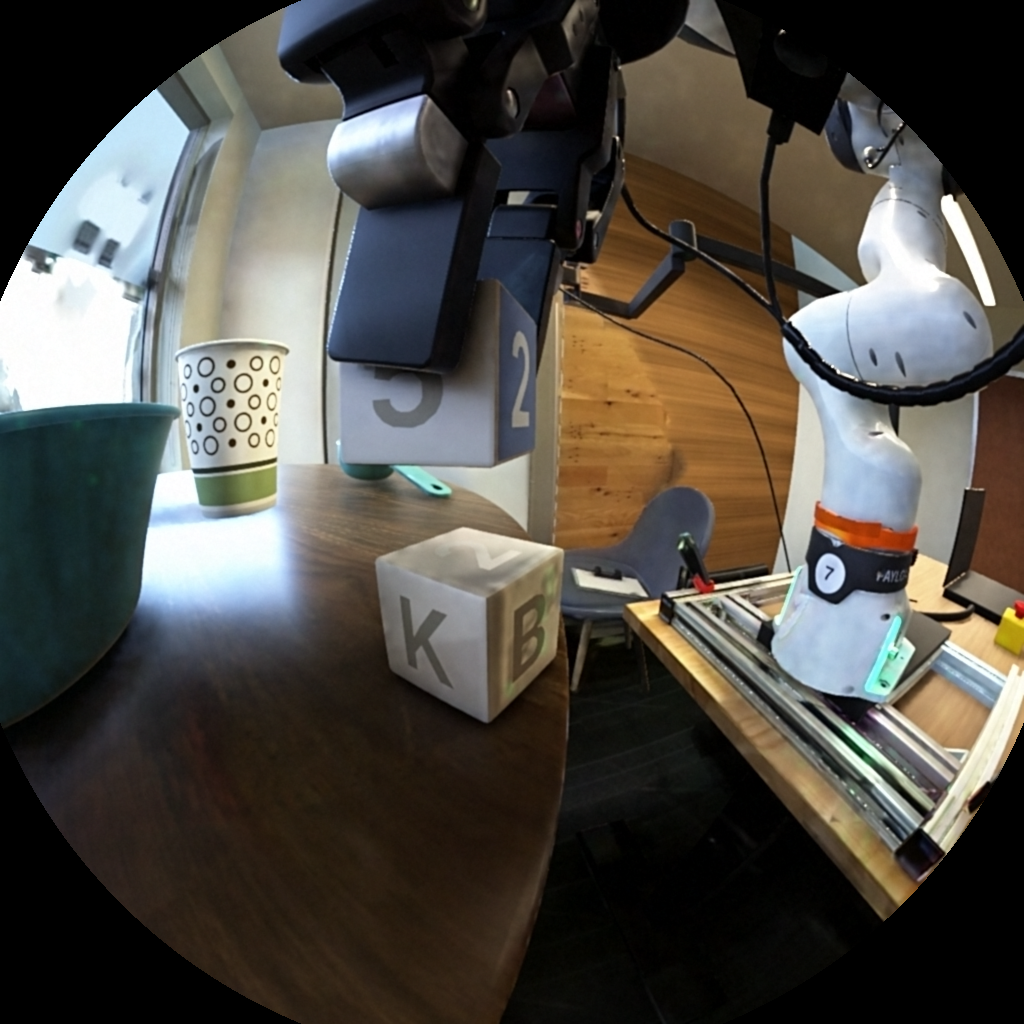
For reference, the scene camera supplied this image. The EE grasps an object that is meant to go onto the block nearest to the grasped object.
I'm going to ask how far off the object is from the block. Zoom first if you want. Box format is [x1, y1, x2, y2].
[280, 350, 640, 710]
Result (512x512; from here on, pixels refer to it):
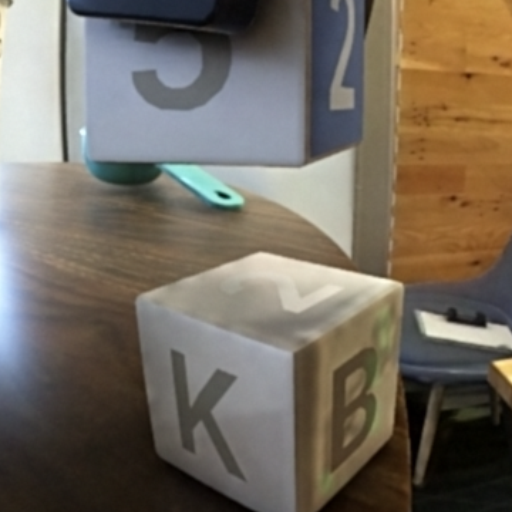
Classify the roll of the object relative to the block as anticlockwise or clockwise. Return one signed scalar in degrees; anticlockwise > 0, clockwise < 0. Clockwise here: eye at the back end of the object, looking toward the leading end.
18
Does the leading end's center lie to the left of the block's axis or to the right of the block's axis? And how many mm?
Left, 4.9 mm
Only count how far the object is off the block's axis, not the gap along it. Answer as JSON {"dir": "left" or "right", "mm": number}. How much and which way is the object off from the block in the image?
{"dir": "left", "mm": 4.9}
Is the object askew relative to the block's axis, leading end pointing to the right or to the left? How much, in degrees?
0°
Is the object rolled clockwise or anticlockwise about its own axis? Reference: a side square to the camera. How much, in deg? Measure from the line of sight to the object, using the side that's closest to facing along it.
Clockwise, 25°
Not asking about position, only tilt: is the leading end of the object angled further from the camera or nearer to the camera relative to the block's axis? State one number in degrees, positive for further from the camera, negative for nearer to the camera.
0
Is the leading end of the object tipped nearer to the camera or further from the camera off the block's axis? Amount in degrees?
0°
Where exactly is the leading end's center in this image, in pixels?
[236, 152]
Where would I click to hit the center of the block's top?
[272, 288]
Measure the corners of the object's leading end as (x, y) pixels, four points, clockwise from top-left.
[82, 164], [194, 142], [364, 146], [307, 170]
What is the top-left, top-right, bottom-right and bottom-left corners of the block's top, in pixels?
[131, 294], [260, 249], [407, 280], [294, 352]
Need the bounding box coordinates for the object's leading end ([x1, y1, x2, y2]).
[82, 142, 364, 170]
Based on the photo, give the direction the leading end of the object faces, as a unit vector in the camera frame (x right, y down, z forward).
[-0.01, 0.97, 0.24]
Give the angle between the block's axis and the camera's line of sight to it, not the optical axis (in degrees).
70°
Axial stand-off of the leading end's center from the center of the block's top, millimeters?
20.1 mm
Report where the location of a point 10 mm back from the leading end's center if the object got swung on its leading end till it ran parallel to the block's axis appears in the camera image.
[236, 80]
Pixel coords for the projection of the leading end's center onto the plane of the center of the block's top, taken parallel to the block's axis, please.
[239, 290]
